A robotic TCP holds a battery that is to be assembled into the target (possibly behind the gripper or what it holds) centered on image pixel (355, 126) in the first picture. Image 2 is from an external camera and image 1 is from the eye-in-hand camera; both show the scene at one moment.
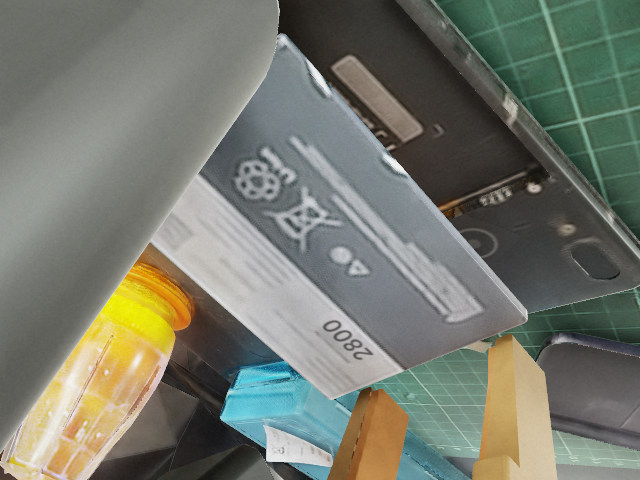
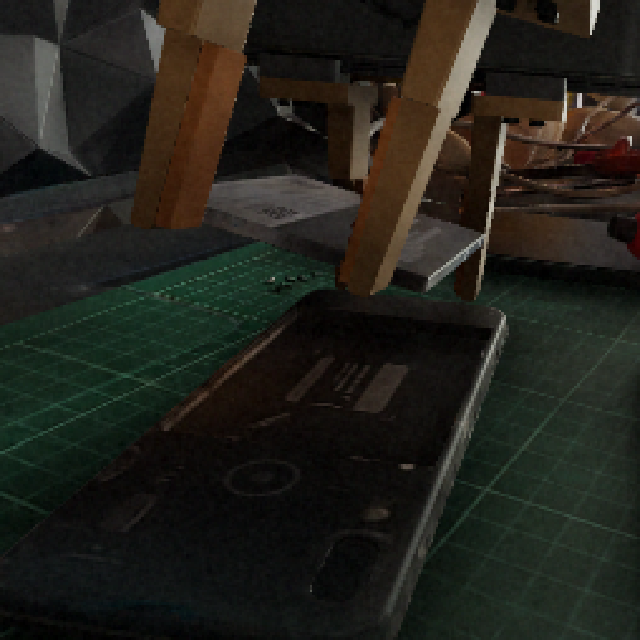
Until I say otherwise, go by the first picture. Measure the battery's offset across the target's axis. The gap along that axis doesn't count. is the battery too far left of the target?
no
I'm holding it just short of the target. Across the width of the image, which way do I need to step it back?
To the left.
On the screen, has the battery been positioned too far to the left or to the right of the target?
It has been positioned too far to the right.
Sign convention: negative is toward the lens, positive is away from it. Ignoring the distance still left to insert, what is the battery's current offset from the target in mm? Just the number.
3.0
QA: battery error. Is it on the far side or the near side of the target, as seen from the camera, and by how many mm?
Far side, 3.0 mm
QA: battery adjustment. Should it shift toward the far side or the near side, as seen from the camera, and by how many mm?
Near side, 3.0 mm
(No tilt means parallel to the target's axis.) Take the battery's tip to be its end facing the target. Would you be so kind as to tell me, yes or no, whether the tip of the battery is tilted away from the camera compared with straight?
Yes
